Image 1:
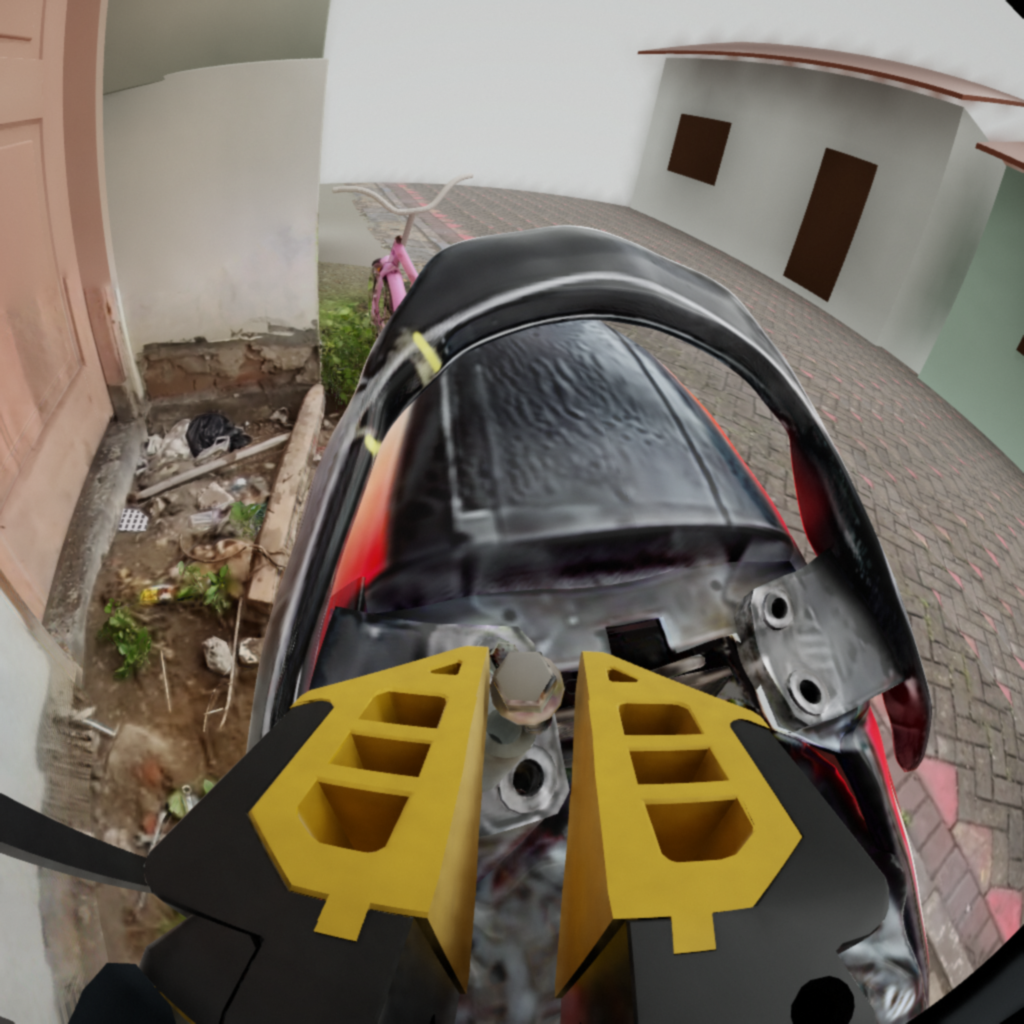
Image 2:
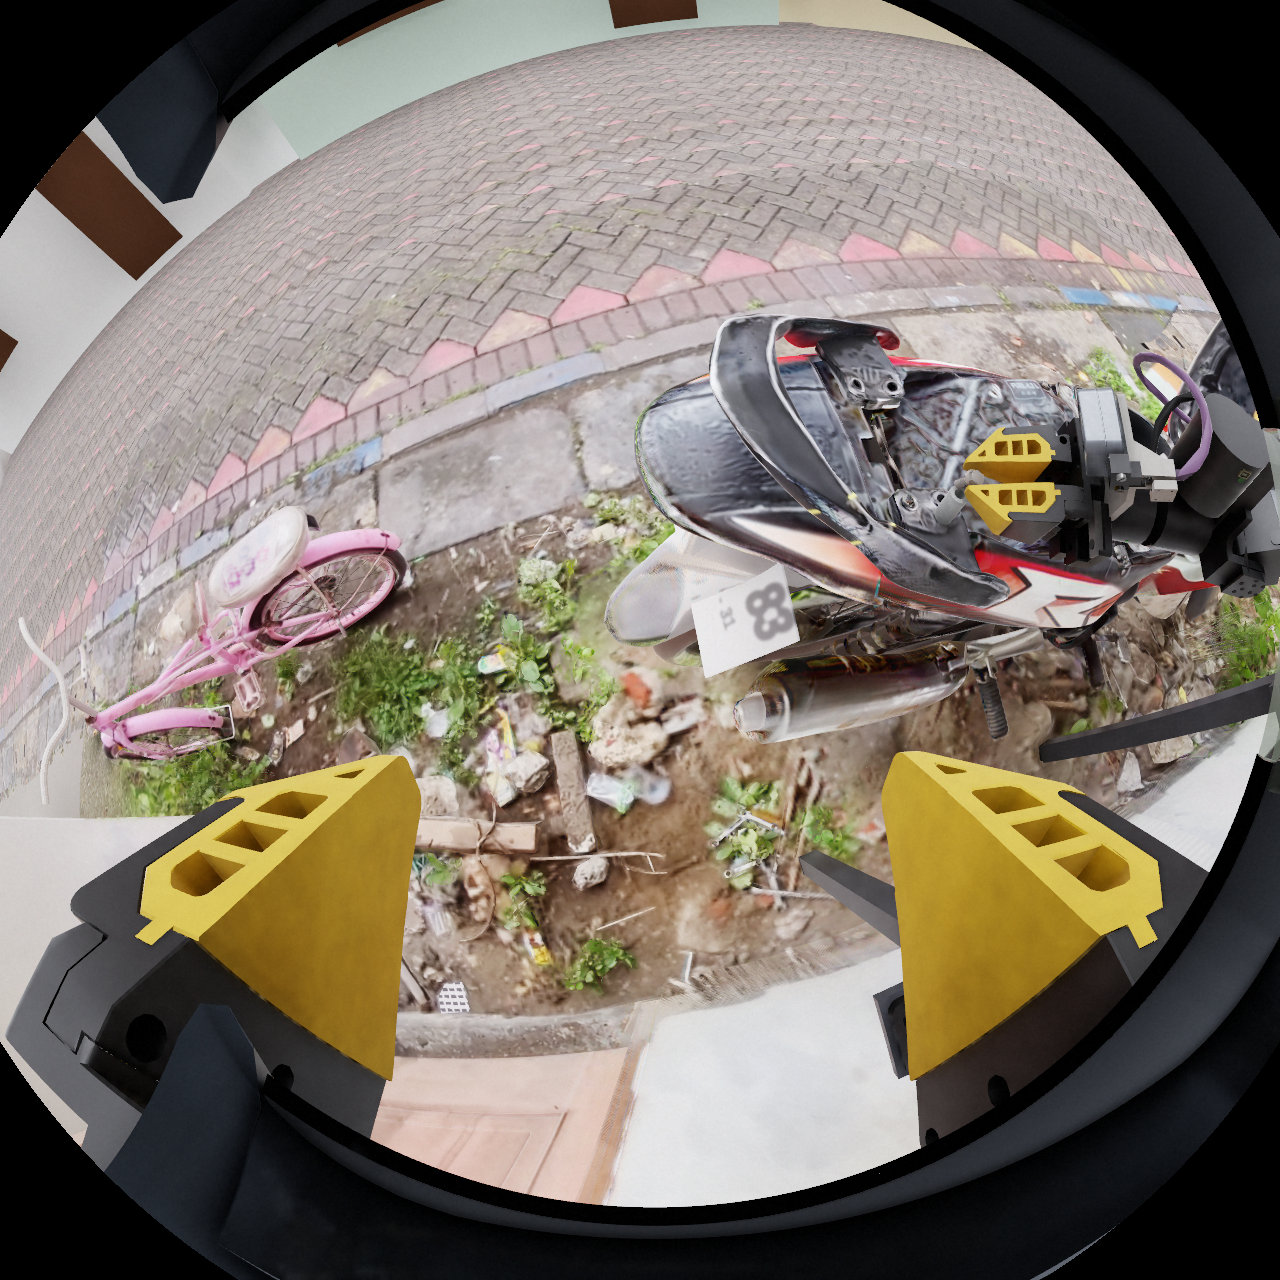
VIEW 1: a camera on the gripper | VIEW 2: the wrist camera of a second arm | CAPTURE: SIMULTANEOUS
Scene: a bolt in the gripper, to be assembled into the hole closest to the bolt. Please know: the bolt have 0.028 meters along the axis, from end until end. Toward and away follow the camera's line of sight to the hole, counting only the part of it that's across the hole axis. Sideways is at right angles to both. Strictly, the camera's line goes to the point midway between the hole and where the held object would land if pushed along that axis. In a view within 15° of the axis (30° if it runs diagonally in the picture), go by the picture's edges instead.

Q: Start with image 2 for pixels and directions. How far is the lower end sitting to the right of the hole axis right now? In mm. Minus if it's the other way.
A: -5.5

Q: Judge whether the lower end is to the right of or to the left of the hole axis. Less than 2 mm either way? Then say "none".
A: Left

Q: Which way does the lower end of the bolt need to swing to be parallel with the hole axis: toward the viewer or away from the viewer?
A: Toward

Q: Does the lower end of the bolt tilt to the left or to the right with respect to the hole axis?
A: Left

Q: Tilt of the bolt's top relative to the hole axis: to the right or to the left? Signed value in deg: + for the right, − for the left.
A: 18

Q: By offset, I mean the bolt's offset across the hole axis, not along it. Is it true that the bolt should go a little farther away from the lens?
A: No

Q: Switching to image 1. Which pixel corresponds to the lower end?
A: (536, 720)

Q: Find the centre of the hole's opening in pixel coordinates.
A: (503, 726)

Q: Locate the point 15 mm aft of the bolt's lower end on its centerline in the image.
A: (530, 700)

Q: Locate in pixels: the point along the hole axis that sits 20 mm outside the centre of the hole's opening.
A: (528, 688)

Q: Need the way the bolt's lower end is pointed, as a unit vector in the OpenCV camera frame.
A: [0.12, 0.63, 0.77]

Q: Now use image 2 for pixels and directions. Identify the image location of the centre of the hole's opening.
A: (959, 494)

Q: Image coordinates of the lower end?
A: (957, 484)

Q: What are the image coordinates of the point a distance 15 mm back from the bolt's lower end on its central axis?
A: (968, 480)

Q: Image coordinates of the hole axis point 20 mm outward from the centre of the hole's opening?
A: (970, 479)

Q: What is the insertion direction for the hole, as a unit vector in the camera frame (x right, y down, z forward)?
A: [0.11, 0.29, 0.95]

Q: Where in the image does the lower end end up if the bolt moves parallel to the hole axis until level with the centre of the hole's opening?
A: (956, 485)

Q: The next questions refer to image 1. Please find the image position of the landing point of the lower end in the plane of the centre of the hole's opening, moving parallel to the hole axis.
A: (534, 723)
